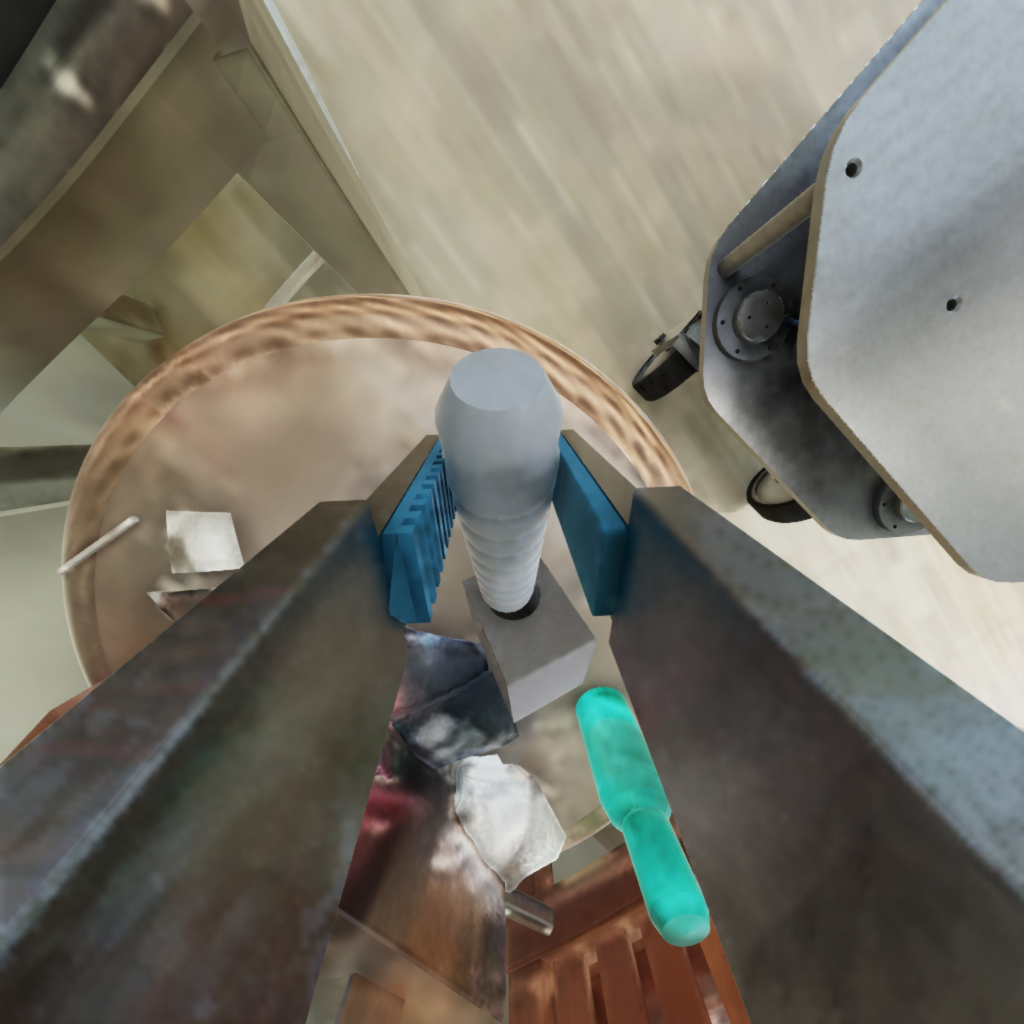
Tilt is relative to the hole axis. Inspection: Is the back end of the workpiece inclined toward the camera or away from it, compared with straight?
The back end is inclined 16° toward the camera.
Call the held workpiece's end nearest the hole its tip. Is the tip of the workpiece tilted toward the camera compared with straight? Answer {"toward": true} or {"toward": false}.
{"toward": false}
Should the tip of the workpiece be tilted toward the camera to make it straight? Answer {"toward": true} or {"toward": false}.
{"toward": true}
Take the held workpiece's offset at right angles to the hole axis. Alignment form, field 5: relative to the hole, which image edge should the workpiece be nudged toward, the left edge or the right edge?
Right edge
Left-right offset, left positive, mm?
3 mm
